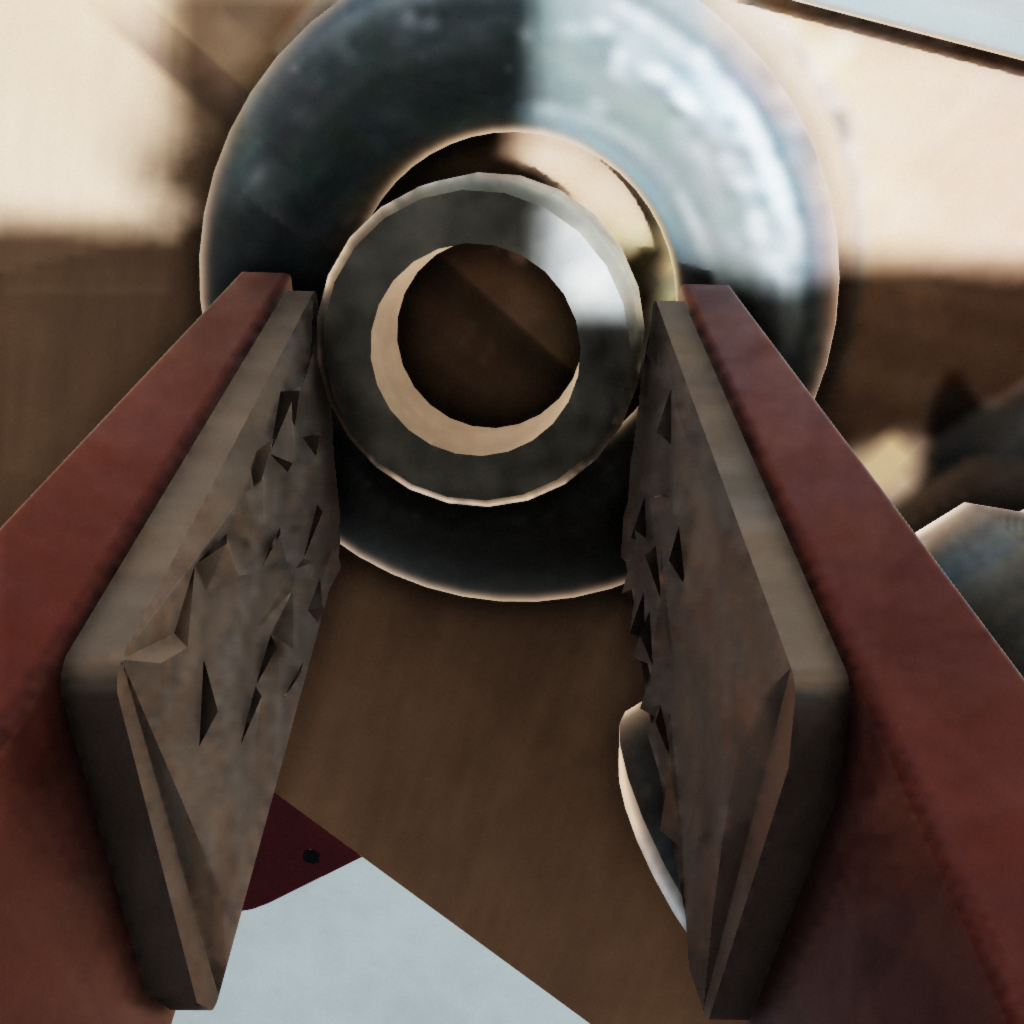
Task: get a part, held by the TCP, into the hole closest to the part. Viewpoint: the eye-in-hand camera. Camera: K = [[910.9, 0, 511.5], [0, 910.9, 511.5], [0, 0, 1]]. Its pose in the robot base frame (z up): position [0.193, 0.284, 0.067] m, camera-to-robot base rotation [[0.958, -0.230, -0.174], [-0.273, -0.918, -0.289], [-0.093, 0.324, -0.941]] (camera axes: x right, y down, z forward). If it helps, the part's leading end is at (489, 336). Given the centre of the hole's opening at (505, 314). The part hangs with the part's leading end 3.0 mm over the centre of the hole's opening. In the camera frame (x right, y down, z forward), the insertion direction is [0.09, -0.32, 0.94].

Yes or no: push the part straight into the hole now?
Yes. It's lined up and straight, so push it straight in.
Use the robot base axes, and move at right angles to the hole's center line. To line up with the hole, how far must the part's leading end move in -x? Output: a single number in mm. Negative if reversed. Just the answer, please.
-1.2
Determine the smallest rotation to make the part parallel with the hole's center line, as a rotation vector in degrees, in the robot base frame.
[0, 0, 0]
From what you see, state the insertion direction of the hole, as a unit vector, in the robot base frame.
[0.00, 0.00, -1.00]
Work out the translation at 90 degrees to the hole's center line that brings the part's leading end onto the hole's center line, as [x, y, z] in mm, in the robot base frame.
[1.2, 0.9, 0.0]
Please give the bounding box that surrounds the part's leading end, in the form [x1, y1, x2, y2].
[339, 172, 644, 483]
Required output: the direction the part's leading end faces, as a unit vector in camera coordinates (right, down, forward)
[0.09, -0.32, 0.94]
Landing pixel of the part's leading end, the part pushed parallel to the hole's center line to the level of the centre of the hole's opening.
(493, 330)
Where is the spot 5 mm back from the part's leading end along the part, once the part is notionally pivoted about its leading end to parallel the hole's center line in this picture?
(480, 346)
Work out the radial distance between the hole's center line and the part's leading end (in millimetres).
1.5
